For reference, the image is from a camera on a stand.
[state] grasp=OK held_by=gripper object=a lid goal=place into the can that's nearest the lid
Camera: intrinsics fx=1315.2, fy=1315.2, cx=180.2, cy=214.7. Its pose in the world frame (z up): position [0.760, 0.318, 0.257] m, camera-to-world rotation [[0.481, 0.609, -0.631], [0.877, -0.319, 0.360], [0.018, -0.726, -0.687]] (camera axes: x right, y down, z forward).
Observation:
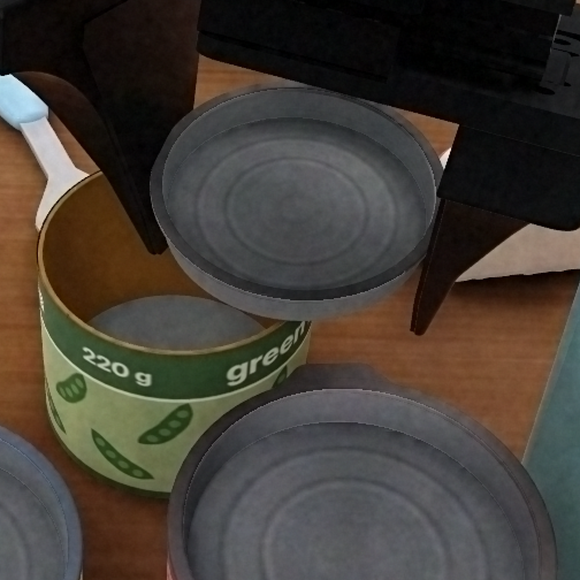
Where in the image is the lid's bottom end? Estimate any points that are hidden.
[295, 215]

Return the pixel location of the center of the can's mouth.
[178, 246]

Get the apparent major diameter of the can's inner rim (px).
272

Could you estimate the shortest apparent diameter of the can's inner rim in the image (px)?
191

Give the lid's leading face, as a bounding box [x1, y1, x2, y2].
[162, 121, 429, 322]

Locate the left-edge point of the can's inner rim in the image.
[42, 237]

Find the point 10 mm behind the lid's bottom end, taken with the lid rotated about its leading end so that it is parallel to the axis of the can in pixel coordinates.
[298, 181]

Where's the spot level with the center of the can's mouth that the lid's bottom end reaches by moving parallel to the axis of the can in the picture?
[292, 236]

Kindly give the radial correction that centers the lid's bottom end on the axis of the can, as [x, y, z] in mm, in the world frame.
[-9.1, -24.2, 0.0]

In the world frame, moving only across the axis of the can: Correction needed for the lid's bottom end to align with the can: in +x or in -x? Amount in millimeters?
9 mm -x

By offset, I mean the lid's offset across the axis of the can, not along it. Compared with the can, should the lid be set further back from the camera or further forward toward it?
Further forward

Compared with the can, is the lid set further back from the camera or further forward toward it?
Further back

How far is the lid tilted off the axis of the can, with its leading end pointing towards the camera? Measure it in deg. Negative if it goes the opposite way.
-5

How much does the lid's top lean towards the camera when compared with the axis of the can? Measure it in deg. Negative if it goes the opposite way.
5

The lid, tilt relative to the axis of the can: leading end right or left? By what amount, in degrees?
1 degree right

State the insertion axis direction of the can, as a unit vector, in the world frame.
[0.00, 0.00, -1.00]
